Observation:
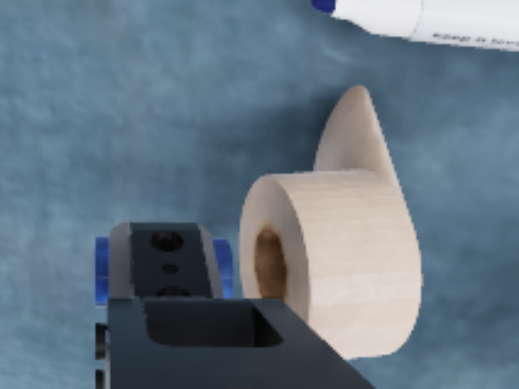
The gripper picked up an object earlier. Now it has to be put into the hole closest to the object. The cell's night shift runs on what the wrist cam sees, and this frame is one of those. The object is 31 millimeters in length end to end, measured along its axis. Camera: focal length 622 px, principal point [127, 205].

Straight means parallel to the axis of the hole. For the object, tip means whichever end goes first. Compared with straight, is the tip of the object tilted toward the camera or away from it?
The tip is tilted 5° toward the camera.
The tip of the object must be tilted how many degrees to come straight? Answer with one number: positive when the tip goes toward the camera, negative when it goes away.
-5°
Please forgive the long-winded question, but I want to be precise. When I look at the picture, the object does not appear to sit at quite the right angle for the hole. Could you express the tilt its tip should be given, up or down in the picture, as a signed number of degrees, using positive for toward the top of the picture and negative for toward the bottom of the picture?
+4°
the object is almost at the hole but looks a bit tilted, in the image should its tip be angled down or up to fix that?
its tip should be angled up.
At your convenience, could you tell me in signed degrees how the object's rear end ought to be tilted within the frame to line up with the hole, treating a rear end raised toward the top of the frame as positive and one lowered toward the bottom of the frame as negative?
-4°
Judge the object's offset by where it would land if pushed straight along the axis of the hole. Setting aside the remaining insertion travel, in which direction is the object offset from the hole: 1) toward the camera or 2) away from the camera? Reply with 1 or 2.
1
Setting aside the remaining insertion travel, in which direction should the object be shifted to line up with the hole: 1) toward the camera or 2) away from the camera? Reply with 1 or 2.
2
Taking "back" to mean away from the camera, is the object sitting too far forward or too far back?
too far forward
